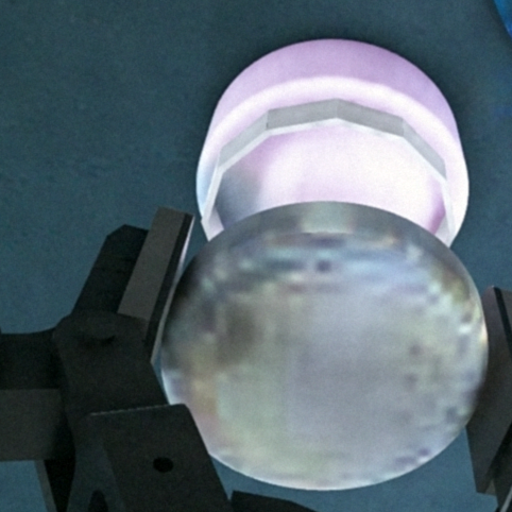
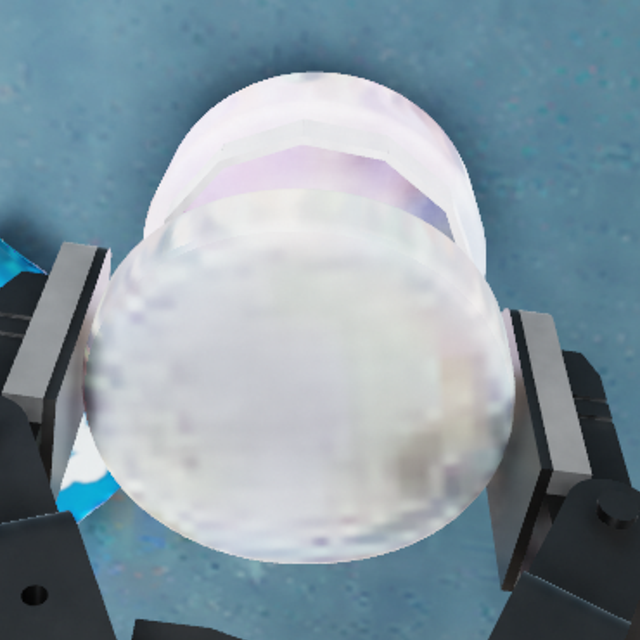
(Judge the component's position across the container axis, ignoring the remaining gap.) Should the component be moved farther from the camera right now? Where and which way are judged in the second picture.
Yes
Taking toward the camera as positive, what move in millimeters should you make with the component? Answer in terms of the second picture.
-2.9 mm
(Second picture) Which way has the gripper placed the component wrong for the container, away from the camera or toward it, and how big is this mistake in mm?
Toward the camera, 2.9 mm.
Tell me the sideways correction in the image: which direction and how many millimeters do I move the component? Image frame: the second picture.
Right, 0.7 mm
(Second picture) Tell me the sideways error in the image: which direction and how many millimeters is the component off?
Left, 0.7 mm
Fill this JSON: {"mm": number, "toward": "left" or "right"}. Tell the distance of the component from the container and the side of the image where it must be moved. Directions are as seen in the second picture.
{"mm": 0.7, "toward": "right"}
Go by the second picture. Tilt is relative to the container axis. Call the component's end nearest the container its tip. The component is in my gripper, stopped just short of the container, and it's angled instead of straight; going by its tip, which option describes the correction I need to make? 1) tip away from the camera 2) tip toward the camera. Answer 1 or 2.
1
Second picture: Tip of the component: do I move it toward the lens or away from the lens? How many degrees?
Away from the lens, 7°
